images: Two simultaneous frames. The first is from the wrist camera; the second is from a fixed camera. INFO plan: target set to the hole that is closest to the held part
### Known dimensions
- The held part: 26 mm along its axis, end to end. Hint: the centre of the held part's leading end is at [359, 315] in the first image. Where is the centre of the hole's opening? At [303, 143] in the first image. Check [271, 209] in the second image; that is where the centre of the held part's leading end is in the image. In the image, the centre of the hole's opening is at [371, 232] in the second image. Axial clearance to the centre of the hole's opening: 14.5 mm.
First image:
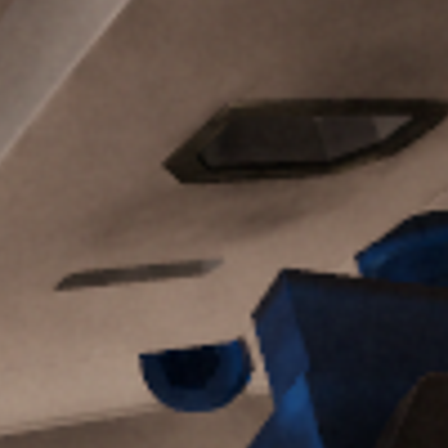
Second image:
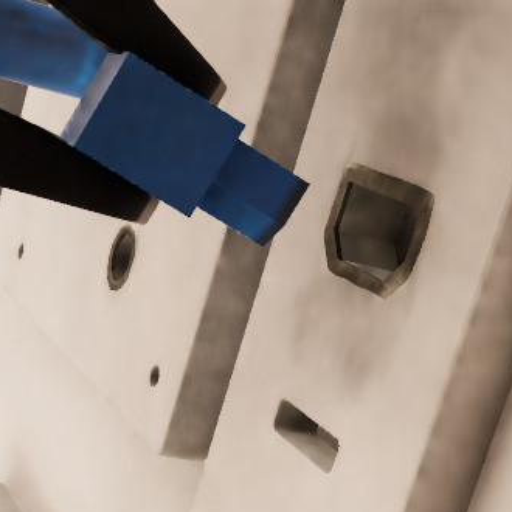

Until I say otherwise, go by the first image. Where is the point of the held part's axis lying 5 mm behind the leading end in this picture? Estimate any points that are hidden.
[376, 369]

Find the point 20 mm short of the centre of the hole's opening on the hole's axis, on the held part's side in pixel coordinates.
[376, 383]

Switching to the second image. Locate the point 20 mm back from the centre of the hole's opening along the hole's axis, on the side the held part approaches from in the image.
[230, 198]

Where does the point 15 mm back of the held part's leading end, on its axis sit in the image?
[167, 144]

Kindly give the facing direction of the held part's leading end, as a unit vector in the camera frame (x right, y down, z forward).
[0.84, 0.48, 0.23]

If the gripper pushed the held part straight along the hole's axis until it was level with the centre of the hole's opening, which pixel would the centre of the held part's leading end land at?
[372, 234]

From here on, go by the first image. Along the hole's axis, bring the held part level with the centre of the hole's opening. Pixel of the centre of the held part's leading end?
[307, 144]

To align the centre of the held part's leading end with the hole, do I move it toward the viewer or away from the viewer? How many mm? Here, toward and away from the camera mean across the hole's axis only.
0 mm

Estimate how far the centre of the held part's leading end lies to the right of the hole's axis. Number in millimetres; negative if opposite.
0

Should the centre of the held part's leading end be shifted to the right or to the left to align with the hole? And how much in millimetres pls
0 mm

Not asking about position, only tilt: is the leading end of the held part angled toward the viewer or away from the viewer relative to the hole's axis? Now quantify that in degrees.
21 degrees away

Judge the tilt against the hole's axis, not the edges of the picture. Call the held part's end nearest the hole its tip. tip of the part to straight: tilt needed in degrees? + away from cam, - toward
-21°
